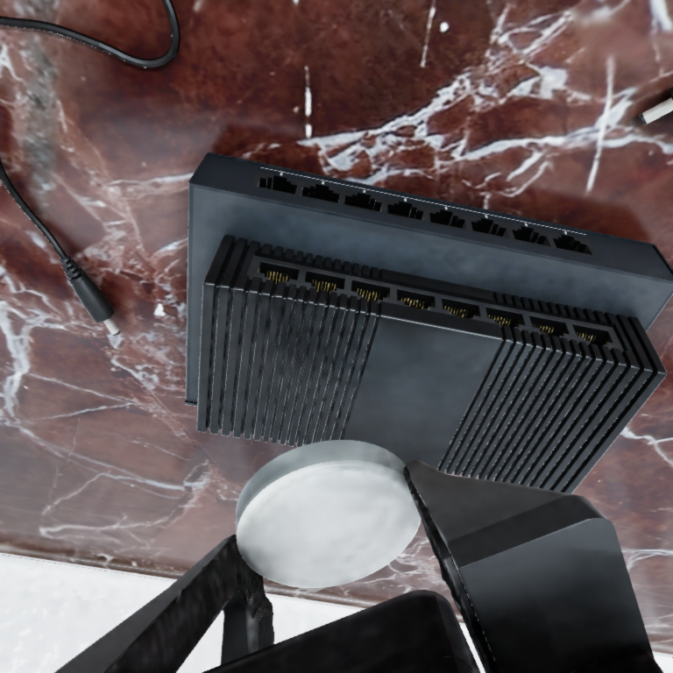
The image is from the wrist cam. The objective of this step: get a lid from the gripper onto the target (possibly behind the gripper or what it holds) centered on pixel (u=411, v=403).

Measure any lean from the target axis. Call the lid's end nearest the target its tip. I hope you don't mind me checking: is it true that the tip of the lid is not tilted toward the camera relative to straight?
Yes
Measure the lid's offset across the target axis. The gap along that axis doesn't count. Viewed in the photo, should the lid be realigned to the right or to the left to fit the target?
Right
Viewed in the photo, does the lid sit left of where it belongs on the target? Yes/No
Yes
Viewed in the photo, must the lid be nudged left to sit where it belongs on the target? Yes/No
No
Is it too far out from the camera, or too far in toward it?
Too far in toward the camera, 4.6 mm.
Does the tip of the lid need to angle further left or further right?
Further right
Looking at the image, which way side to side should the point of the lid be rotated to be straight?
Right
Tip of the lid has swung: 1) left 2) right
1
